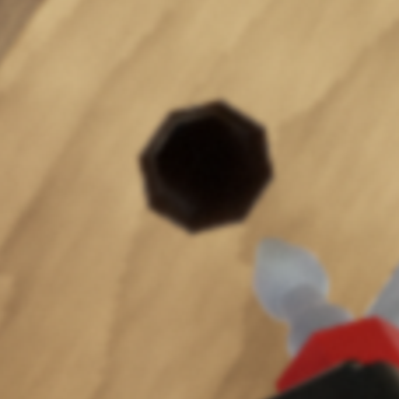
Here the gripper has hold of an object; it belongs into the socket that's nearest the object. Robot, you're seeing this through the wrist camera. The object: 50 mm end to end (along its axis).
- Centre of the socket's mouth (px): (206, 167)
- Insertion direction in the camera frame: [-0.27, -0.19, 0.94]
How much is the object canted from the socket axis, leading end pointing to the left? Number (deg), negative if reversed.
3
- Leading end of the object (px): (268, 246)
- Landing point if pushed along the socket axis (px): (224, 186)
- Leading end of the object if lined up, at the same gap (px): (249, 226)
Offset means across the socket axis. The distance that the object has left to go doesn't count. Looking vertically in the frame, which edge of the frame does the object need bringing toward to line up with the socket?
The top edge
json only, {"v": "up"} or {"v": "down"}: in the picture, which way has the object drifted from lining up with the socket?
{"v": "down"}
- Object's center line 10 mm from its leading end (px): (315, 325)
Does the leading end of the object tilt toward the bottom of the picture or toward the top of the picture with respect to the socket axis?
Up
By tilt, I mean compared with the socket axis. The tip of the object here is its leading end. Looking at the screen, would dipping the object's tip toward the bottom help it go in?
Yes
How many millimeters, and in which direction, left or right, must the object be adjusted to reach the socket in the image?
1.3 mm, left
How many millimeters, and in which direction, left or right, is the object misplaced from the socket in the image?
1.3 mm, right
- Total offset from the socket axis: 1.9 mm
